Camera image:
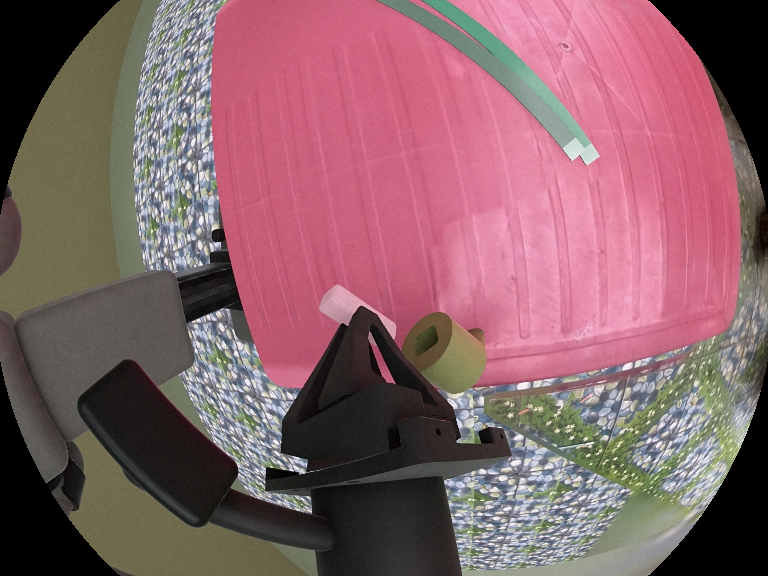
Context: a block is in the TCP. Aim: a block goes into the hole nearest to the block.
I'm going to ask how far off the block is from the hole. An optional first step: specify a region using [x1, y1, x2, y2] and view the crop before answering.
[290, 280, 460, 450]
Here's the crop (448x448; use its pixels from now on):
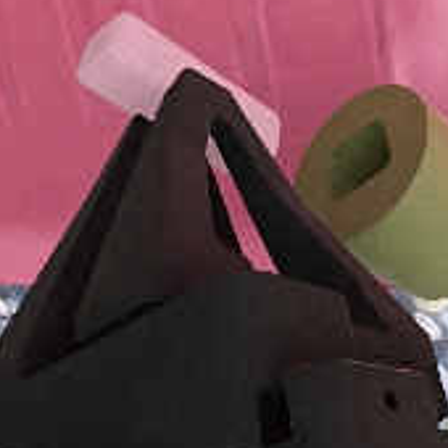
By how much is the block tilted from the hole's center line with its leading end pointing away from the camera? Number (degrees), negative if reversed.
1
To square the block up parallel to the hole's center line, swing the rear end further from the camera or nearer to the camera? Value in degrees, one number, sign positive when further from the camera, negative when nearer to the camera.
1
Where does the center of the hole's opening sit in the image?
(356, 160)
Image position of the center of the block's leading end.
(260, 149)
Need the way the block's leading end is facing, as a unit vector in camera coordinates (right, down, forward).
[0.73, 0.55, 0.41]
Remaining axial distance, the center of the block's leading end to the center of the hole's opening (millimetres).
26.9 mm
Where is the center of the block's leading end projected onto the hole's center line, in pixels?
(286, 110)
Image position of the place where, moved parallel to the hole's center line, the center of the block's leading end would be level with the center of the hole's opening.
(332, 196)
